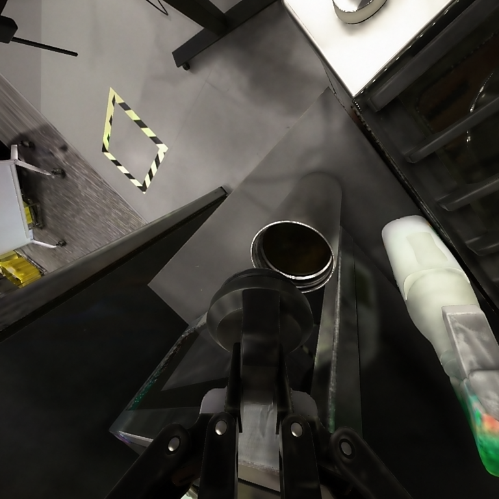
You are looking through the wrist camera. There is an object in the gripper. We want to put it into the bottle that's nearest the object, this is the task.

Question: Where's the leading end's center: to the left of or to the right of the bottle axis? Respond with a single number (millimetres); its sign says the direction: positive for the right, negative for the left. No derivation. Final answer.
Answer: -9.9

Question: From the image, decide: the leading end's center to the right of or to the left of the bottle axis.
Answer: left

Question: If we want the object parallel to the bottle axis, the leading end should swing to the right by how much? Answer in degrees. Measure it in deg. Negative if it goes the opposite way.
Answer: 18.6

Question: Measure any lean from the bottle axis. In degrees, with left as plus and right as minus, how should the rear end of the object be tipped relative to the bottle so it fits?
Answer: +18.6°

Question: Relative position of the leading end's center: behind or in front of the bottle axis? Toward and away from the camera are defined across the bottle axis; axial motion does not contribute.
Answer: behind

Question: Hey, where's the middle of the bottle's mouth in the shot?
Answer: (289, 260)

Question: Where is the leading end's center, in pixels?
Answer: (259, 296)

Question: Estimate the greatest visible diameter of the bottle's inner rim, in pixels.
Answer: 83

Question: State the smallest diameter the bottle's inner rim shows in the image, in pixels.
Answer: 67

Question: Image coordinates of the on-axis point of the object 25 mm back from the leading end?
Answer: (258, 322)

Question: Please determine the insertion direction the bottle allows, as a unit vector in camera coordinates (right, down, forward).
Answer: [0.38, -0.49, 0.78]

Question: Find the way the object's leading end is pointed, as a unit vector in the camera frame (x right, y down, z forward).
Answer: [0.05, -0.52, 0.85]

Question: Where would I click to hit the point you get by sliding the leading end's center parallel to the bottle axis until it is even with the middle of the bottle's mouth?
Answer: (270, 274)

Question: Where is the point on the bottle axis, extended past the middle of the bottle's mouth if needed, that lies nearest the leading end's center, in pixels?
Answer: (280, 282)
